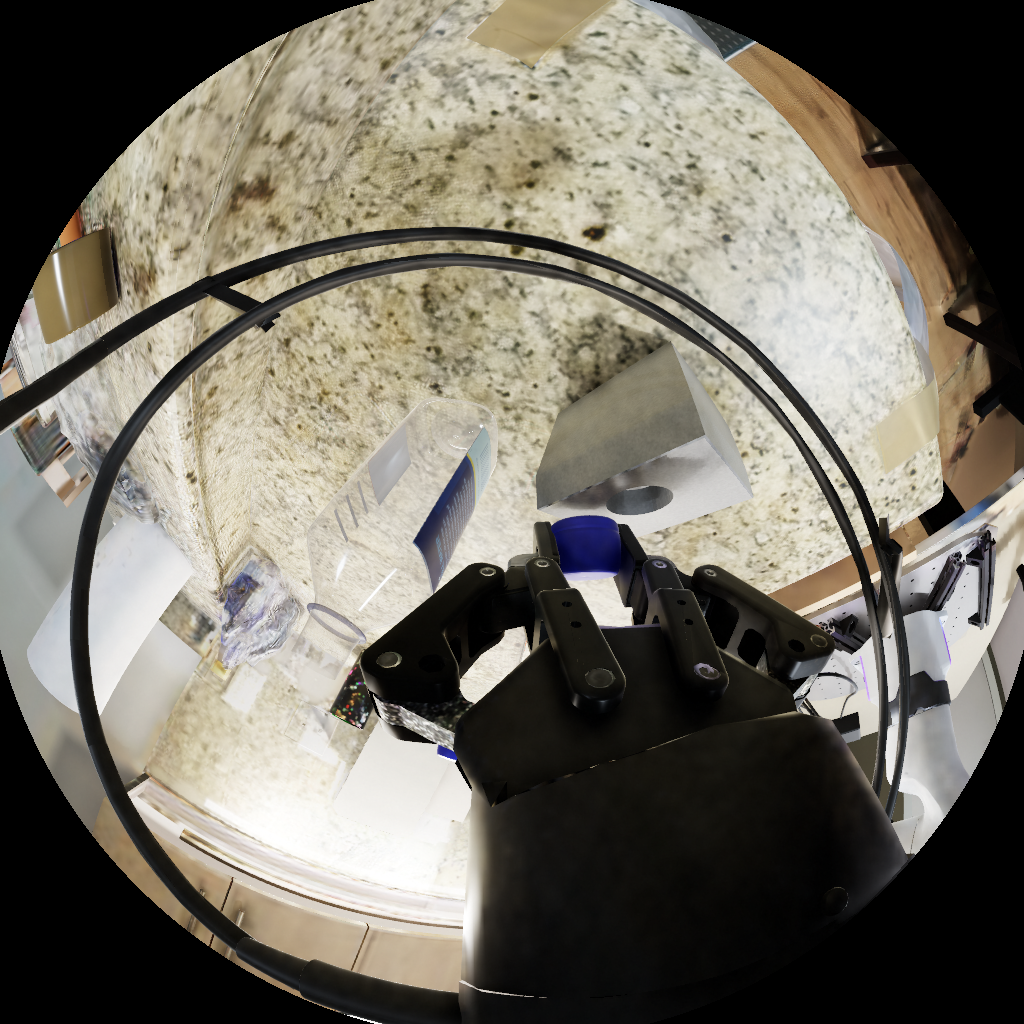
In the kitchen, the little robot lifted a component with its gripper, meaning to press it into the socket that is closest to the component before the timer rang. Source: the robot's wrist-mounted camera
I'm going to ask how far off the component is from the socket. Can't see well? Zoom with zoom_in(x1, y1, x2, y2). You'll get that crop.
zoom_in(410, 360, 730, 680)
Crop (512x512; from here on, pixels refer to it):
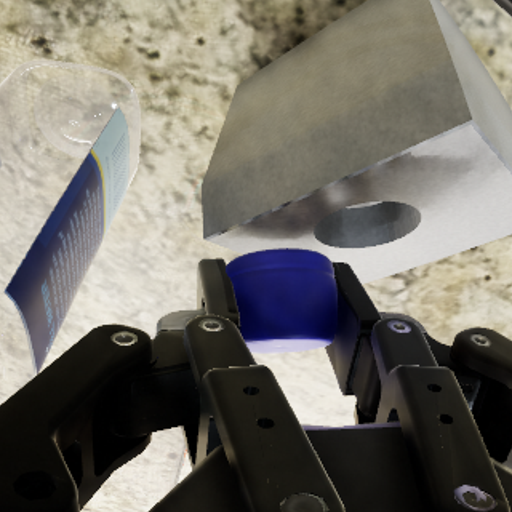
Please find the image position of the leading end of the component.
(278, 263)
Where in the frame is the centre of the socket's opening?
(368, 226)
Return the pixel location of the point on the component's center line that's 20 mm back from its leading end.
(282, 334)
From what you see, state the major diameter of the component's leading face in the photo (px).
107 px
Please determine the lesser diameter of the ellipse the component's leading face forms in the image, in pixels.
30 px
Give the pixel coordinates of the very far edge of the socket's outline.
(366, 247)
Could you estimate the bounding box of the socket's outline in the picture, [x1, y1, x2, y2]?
[313, 201, 421, 248]
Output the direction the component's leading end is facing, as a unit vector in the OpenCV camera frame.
[-0.01, -0.95, 0.32]
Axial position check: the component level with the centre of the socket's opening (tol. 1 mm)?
No
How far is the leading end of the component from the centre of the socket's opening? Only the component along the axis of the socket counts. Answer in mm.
9.9 mm
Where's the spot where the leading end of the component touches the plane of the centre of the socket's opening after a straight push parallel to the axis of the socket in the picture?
(275, 230)
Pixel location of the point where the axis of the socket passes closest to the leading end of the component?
(373, 258)
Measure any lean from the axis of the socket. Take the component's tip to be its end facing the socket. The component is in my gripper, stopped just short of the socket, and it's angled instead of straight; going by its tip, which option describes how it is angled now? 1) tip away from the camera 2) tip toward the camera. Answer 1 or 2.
2
